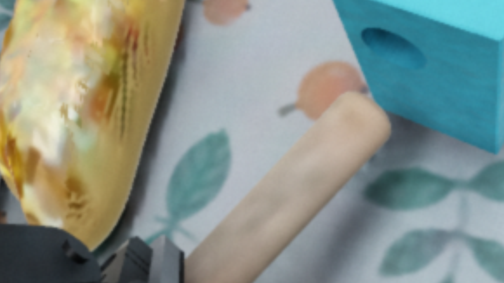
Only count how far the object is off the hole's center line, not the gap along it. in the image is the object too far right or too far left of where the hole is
too far right
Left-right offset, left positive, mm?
-2.8 mm
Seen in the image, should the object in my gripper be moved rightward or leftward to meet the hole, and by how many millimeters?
Leftward, 2.8 mm
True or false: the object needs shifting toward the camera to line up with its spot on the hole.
True
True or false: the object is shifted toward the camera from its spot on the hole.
False
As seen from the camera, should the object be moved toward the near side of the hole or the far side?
near
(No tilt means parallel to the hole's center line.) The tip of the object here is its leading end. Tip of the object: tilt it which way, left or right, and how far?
14.2° to the left
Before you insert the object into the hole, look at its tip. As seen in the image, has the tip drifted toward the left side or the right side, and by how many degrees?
The right side, 14.2 degrees
